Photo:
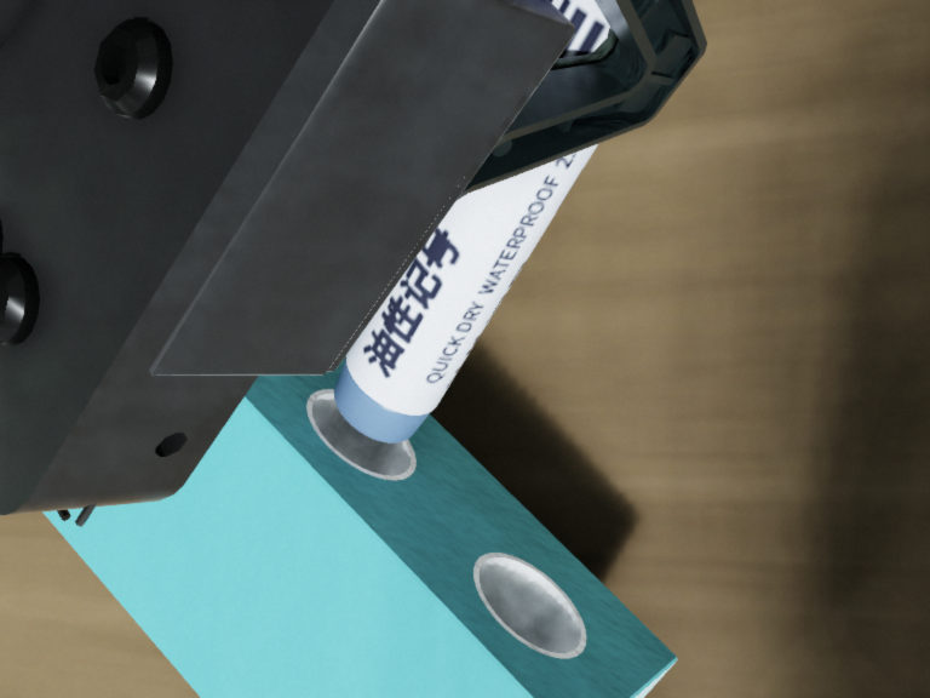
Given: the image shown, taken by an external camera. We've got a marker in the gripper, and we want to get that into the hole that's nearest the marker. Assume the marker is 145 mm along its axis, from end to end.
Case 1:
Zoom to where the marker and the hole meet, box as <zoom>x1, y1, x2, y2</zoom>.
<zoom>160, 100, 610, 550</zoom>
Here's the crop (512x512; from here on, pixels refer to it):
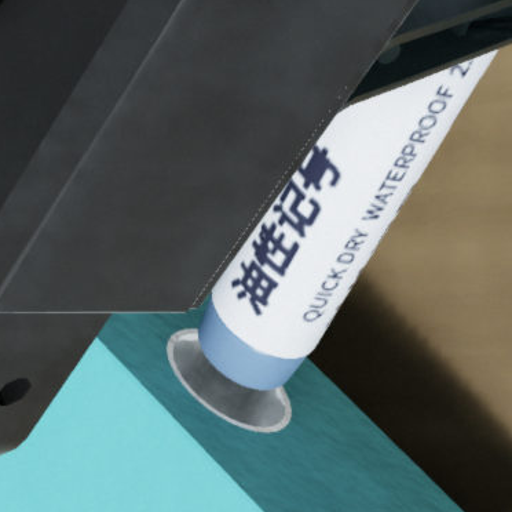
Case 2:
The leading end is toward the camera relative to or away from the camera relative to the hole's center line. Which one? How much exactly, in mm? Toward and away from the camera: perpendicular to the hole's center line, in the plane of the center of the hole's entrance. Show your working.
Leading end at (242, 353), hole at (229, 379)
Gap along the axis ≈ 3.6 mm
Pushed straight in, it lands at (230, 371)
Its miss has a component of 7.3 px away from the camera
Scale that way ≈ 3.56 px/mm
Offset = 7.3 / 3.56 = 2.1 mm
So: Away, 2.1 mm
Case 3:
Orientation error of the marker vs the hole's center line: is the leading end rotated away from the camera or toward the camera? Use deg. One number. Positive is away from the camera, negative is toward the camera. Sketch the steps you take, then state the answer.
Leading end at (242, 353)
30 mm back along its center line: (330, 197)
If it were straight, that would be at (350, 190)
The difference has a component of 13.8 px toward the camera
At about 2.89 px/mm, that's 13.8 / 2.89 = 4.8 mm
Its tail end leans asin(4.8 / 30) = 9° that way, so its leading end points away from the camera
So: 9
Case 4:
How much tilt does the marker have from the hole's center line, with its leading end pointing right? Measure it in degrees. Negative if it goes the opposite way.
3
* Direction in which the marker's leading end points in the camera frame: [-0.42, 0.71, 0.56]
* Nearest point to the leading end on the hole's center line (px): (241, 361)
